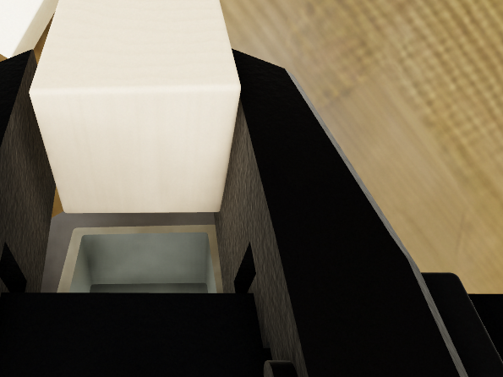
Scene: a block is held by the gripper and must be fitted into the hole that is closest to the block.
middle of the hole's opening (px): [142, 282]
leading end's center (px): [142, 156]
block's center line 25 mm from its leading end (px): [136, 49]
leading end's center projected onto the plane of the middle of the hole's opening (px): [149, 244]

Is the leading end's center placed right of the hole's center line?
yes

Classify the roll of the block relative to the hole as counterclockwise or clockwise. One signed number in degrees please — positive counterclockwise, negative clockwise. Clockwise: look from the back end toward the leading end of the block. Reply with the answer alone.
0

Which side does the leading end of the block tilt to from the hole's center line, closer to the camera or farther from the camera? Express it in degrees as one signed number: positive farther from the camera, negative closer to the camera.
16

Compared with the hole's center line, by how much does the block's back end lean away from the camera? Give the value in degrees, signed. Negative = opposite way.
-16

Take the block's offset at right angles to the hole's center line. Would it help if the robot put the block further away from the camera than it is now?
No

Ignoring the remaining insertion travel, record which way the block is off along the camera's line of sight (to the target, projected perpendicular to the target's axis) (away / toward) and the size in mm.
Away, 11 mm

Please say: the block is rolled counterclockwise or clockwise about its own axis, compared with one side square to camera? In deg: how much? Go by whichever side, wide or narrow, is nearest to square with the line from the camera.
clockwise, 3°
